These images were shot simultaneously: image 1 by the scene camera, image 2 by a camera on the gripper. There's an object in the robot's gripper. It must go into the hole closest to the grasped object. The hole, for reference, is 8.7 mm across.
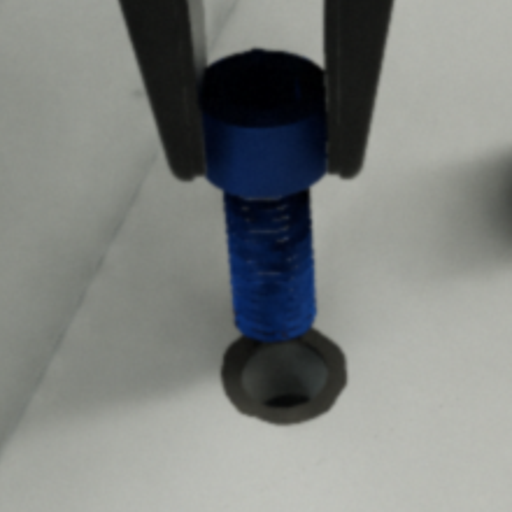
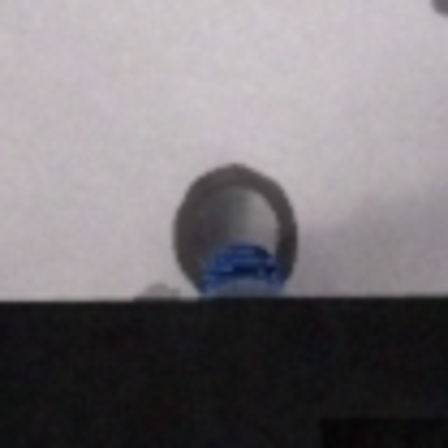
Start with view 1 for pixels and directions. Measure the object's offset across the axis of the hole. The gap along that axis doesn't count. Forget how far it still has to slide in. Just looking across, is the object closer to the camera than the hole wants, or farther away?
farther away
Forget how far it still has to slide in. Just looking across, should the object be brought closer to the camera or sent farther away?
closer
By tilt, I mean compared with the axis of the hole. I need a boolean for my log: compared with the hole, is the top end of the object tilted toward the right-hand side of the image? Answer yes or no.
yes
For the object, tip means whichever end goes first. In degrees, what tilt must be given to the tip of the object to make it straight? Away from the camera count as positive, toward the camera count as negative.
+11°
